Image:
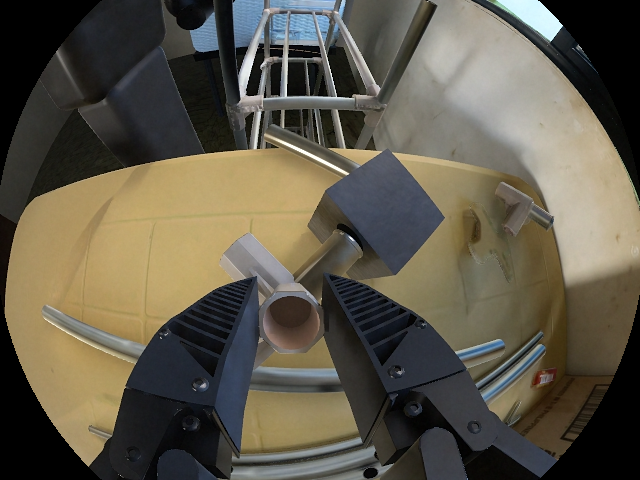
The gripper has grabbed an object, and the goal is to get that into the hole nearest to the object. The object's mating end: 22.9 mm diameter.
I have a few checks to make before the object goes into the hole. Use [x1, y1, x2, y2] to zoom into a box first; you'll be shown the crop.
[220, 150, 430, 360]
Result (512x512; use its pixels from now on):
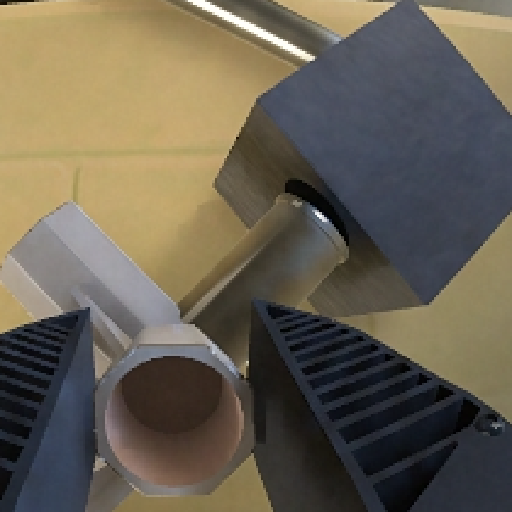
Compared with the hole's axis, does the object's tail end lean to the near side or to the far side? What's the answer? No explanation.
far side
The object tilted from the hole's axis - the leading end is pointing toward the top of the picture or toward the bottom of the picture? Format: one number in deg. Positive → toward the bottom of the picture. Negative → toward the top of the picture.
-6
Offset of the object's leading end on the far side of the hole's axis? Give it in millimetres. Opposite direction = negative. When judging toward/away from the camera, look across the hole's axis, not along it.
-8.4
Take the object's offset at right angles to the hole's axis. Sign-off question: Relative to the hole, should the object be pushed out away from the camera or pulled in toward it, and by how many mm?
Out away from the camera, 8.4 mm
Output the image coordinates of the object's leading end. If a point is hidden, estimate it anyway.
(321, 217)
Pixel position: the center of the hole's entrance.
(315, 215)
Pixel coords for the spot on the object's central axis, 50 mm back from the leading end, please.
(178, 366)
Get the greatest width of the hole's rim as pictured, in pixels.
90 px
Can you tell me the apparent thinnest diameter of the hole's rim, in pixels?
35 px
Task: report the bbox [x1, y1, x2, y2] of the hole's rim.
[284, 178, 348, 251]
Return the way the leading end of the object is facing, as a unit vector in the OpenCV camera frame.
[0.69, -0.70, 0.18]
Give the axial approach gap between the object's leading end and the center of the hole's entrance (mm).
2.7 mm
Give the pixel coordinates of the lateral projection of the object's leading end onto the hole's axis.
(308, 222)
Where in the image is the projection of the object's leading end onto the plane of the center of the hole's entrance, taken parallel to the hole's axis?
(329, 211)
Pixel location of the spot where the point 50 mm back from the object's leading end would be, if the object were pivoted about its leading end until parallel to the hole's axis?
(163, 351)
